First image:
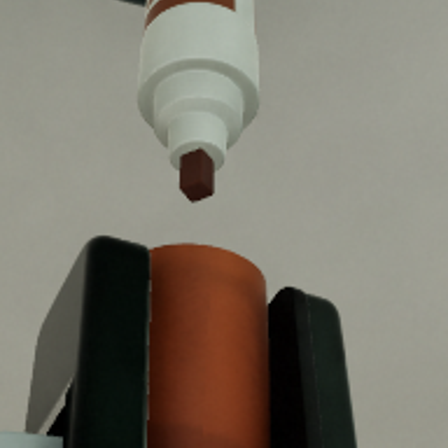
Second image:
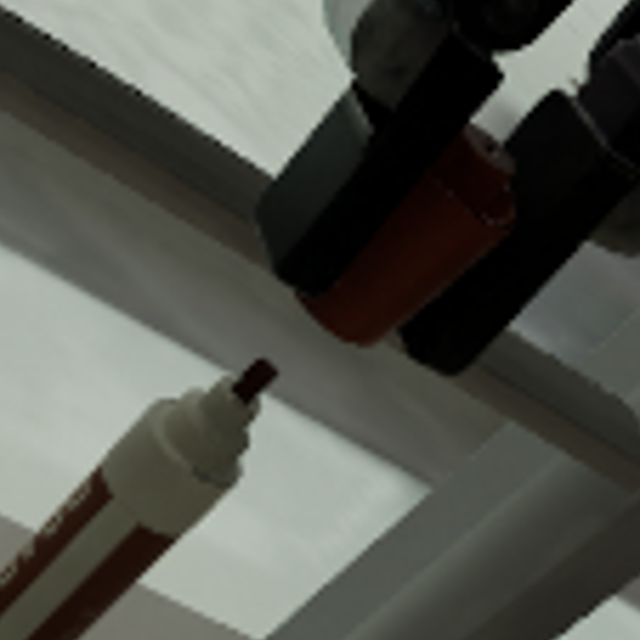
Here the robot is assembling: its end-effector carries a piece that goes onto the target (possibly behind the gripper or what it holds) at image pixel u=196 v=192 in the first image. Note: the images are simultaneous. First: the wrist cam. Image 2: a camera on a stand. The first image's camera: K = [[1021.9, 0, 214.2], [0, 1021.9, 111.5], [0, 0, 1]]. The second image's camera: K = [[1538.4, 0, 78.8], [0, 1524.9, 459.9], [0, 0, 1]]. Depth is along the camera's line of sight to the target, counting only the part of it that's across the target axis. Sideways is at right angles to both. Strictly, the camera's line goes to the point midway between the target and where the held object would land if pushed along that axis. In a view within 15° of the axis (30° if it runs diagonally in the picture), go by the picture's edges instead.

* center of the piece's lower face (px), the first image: x=193, y=282
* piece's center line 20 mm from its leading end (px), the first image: x=181, y=440
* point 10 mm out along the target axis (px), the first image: x=195, y=253
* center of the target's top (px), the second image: x=268, y=366
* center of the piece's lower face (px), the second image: x=332, y=297
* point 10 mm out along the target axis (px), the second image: x=313, y=320
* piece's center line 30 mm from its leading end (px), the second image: x=488, y=149
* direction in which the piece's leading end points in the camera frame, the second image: [-0.56, 0.57, 0.60]
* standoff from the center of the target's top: 14.5 mm
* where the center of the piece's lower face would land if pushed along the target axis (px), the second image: x=266, y=366
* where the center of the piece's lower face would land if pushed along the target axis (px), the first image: x=195, y=192
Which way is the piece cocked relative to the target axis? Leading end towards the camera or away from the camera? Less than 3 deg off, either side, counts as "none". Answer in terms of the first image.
towards
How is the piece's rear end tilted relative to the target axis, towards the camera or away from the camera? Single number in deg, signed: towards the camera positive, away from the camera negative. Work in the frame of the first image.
-5
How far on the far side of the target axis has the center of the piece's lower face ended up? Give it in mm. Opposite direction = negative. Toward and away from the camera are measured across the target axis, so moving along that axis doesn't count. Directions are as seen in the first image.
-0.1
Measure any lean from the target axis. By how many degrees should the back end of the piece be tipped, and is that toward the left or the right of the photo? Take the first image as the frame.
2°, toward the right.
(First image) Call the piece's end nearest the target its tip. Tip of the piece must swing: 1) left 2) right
1
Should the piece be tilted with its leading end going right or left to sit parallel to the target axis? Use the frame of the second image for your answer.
right
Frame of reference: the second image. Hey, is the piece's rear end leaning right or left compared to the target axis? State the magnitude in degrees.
right, 2 deg
